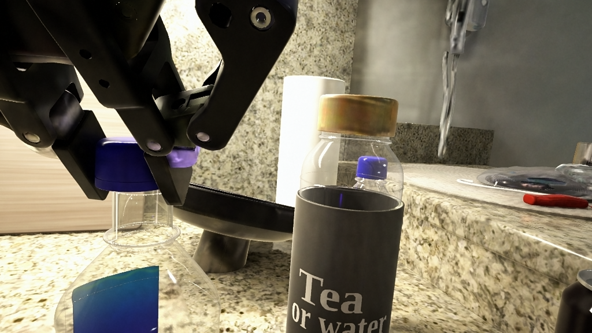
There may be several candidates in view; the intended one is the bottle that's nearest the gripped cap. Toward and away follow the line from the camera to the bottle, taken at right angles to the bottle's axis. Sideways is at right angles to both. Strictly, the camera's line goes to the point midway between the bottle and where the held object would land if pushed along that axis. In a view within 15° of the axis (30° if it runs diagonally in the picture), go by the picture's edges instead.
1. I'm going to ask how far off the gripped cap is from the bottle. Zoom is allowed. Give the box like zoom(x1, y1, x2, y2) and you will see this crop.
zoom(30, 80, 200, 250)
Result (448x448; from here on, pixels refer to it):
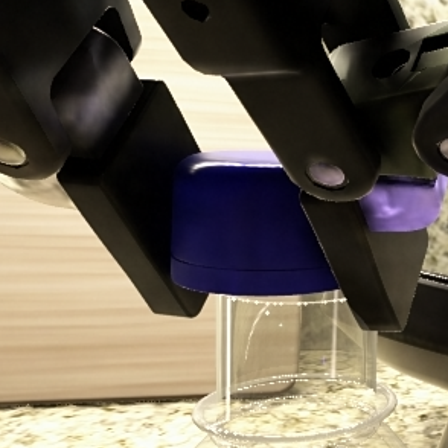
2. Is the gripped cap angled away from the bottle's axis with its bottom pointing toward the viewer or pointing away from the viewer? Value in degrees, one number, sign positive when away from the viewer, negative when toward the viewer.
+1
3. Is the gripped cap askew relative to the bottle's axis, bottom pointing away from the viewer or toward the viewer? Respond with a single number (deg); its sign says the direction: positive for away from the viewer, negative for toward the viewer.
+1
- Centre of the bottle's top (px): x=299, y=287
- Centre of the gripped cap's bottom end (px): x=274, y=275
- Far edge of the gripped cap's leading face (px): x=276, y=257
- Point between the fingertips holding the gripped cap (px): x=302, y=277
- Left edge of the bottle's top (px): x=214, y=289
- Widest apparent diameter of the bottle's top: 164 px
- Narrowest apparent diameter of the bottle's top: 33 px
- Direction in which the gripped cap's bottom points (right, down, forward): [-0.07, 0.99, 0.15]
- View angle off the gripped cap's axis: 77°
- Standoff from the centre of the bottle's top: 2.3 mm
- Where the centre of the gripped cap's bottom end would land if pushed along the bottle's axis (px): x=274, y=288
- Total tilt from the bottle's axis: 1°
